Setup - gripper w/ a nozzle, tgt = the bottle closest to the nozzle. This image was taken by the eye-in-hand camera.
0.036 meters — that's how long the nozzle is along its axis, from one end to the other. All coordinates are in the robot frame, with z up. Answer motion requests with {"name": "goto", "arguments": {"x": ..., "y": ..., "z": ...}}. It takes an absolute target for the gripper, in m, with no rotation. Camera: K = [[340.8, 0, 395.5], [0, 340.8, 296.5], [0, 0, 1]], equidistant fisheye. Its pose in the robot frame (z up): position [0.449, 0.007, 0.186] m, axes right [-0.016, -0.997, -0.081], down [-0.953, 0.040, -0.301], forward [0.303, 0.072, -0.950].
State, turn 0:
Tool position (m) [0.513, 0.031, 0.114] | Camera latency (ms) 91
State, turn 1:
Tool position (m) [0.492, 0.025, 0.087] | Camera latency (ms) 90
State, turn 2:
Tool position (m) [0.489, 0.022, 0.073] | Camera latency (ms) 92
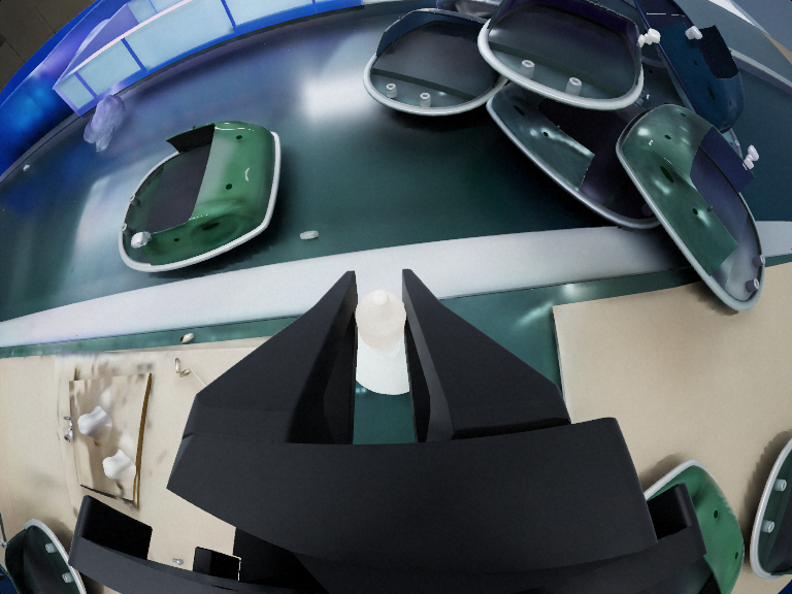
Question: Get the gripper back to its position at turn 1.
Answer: {"name": "goto", "arguments": {"x": 0.492, "y": 0.025, "z": 0.087}}
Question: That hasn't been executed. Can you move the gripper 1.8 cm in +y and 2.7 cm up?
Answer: {"name": "goto", "arguments": {"x": 0.489, "y": 0.040, "z": 0.100}}
